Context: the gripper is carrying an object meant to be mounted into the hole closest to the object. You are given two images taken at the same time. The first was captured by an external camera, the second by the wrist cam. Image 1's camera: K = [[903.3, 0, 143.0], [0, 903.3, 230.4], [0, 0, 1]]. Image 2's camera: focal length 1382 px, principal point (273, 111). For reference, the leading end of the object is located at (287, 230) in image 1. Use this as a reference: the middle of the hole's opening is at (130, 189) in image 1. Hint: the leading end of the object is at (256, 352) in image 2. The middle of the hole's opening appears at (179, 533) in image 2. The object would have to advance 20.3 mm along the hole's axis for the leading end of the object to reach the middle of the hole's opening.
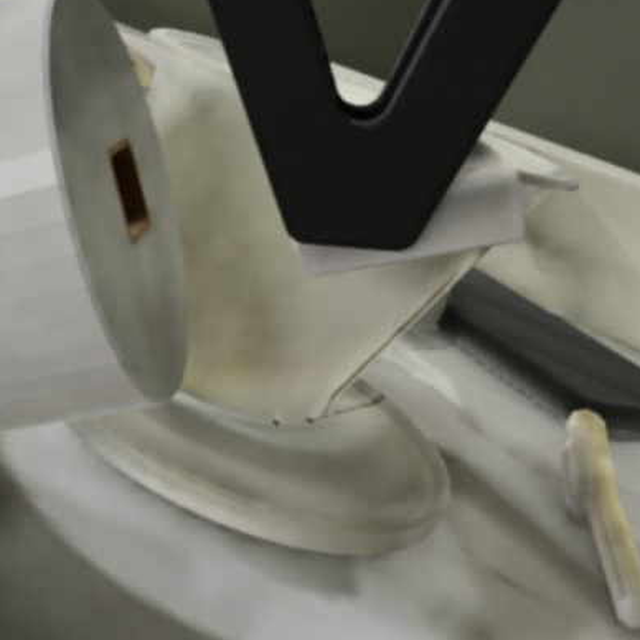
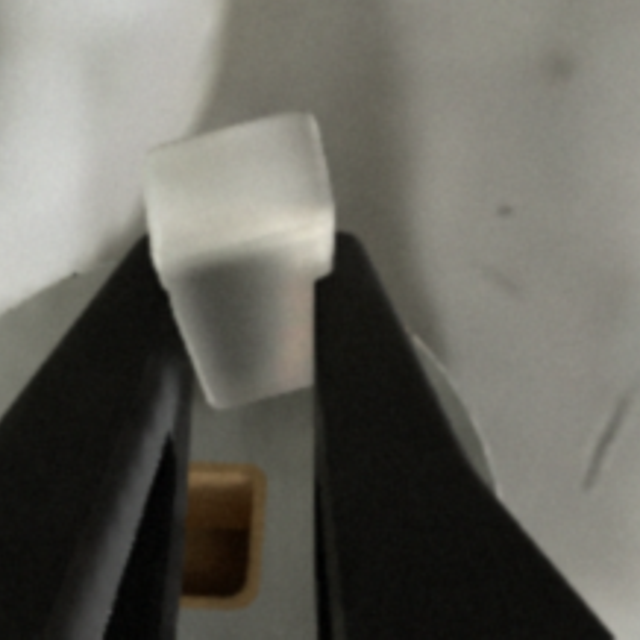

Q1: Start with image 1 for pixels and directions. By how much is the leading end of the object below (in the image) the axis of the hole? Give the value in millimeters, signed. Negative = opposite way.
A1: 10
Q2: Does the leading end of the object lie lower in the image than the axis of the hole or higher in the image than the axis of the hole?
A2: Lower
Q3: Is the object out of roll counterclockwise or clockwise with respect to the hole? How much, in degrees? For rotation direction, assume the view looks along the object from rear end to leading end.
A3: 13° counterclockwise
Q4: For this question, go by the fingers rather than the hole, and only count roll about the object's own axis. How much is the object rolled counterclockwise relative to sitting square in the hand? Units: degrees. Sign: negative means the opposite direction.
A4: 11
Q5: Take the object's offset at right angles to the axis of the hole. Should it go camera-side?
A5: No.
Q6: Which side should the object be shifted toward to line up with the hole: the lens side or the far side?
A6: the far side
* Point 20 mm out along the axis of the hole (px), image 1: (272, 156)
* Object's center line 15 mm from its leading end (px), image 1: (407, 204)
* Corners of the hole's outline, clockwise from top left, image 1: (109, 155), (129, 143), (149, 219), (131, 239)
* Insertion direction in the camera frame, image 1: [-0.95, 0.21, 0.23]
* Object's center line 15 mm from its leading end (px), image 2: (242, 264)
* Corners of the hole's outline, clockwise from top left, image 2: (116, 469), (254, 474), (247, 600), (101, 594)
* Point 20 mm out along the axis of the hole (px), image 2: (152, 453)
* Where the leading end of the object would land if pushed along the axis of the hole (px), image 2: (269, 443)
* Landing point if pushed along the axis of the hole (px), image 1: (135, 262)
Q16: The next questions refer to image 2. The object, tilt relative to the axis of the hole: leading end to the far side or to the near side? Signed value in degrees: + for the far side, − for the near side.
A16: 0
